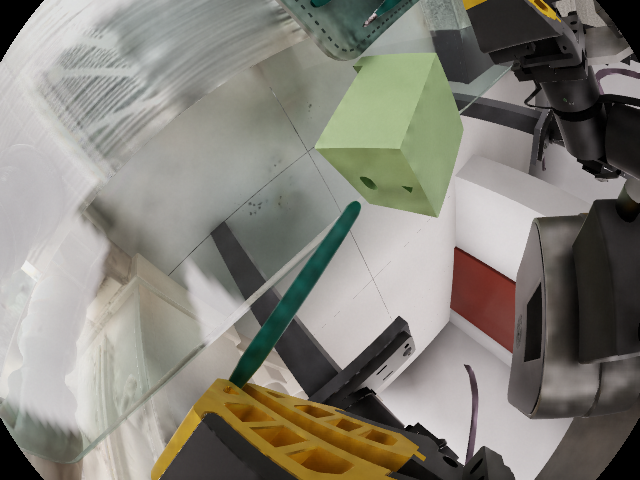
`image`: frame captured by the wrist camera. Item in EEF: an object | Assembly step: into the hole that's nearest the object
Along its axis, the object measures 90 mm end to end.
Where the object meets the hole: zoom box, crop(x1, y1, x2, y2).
crop(250, 150, 400, 300)
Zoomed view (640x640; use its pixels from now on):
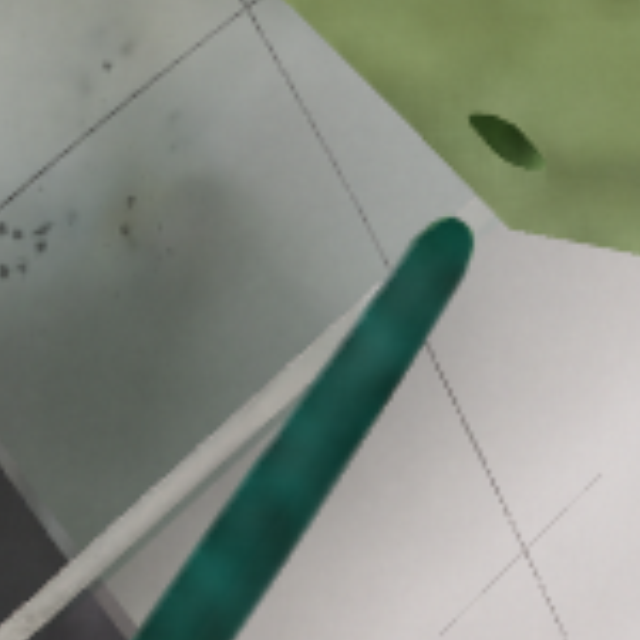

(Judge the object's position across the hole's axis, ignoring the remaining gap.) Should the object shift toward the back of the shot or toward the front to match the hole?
Toward the front

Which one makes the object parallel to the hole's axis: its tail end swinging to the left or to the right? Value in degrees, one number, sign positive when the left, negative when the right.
-8

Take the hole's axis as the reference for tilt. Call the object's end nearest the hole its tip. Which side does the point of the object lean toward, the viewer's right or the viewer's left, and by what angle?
The viewer's right, 8°

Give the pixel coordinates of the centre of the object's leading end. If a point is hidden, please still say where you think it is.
(460, 225)

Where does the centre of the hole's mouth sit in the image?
(507, 142)

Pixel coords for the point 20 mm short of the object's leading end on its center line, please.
(313, 448)

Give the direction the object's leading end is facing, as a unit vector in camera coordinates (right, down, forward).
[0.55, -0.83, 0.09]

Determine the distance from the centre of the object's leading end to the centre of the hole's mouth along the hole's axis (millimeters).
7.1 mm

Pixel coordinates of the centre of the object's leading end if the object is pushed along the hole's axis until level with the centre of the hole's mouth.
(496, 146)
